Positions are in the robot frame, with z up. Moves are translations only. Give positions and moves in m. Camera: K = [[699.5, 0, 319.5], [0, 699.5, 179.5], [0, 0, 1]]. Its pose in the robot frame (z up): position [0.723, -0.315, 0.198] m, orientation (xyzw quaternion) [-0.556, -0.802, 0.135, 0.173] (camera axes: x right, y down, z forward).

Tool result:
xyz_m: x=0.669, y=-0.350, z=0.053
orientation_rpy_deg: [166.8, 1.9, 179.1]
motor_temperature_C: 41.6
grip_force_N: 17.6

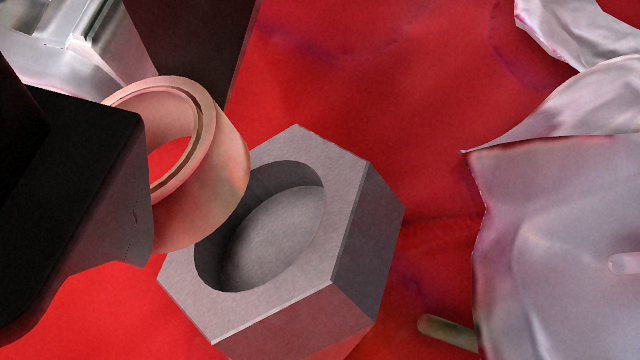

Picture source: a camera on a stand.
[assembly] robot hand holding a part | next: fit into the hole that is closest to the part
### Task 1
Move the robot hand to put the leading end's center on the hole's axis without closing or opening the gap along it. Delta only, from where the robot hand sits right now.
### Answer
x=-0.002, y=0.007, z=0.006
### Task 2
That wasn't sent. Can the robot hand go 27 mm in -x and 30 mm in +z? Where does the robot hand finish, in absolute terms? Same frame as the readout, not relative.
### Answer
x=0.642, y=-0.350, z=0.083
